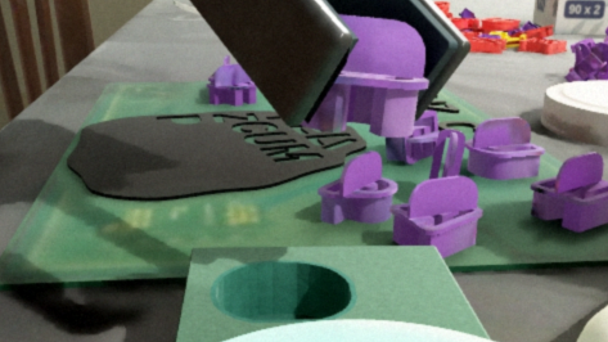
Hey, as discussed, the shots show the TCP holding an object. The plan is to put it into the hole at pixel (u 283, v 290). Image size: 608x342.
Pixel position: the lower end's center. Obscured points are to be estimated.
(353, 125)
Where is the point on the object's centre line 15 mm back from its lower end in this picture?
(361, 55)
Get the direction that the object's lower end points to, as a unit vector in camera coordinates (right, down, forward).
[-0.09, 0.97, 0.24]
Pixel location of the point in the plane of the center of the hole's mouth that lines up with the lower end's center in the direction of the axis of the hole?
(347, 271)
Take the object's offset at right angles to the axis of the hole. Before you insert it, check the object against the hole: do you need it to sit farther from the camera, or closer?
Closer
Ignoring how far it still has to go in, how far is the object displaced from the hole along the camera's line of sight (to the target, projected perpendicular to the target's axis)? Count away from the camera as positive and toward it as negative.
+10.3 mm
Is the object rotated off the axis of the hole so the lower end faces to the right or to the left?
left
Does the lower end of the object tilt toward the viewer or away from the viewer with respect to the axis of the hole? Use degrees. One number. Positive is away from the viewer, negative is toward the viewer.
-5
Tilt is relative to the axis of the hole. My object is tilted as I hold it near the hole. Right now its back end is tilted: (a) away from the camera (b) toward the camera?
a
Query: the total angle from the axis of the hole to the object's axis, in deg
7°
